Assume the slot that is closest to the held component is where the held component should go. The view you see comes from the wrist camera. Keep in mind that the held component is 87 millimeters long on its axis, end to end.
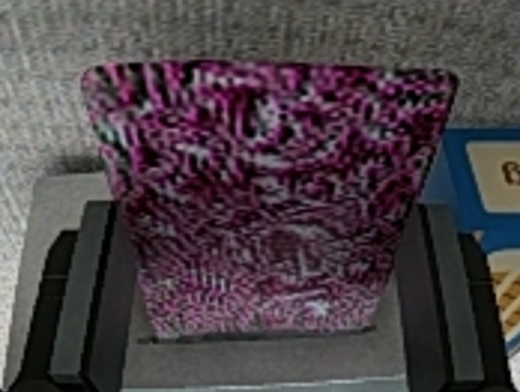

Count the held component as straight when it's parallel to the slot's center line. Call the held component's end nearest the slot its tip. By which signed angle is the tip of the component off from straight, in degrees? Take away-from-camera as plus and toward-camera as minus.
-3.1°

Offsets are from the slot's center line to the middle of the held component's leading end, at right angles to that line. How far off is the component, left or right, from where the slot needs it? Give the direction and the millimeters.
1.8 mm right
